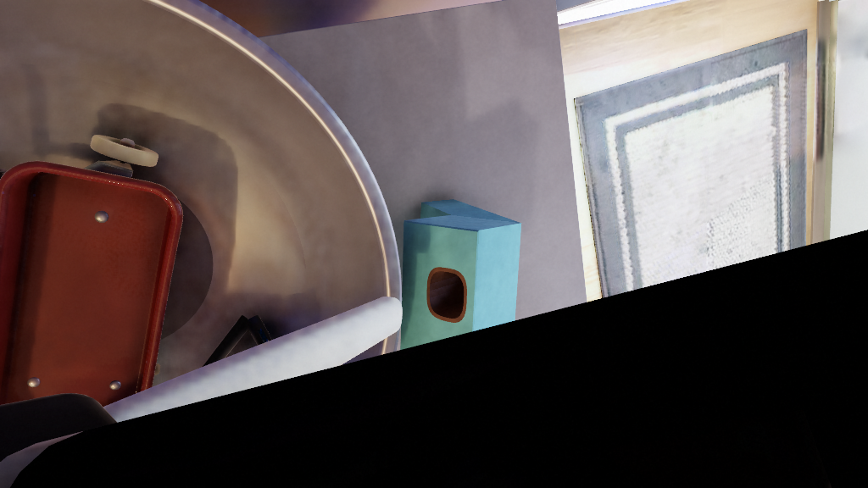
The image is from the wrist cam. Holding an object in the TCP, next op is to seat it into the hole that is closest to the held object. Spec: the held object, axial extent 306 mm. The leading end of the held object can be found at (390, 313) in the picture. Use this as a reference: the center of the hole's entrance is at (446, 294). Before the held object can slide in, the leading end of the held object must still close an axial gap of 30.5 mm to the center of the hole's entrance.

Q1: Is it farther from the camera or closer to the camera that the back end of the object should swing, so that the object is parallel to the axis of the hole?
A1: Farther
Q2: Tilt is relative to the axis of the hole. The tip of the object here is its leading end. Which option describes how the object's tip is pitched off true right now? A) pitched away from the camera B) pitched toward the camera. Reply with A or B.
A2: A
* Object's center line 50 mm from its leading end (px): (296, 356)
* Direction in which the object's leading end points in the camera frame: [0.33, -0.06, 0.94]
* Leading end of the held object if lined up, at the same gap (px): (390, 313)
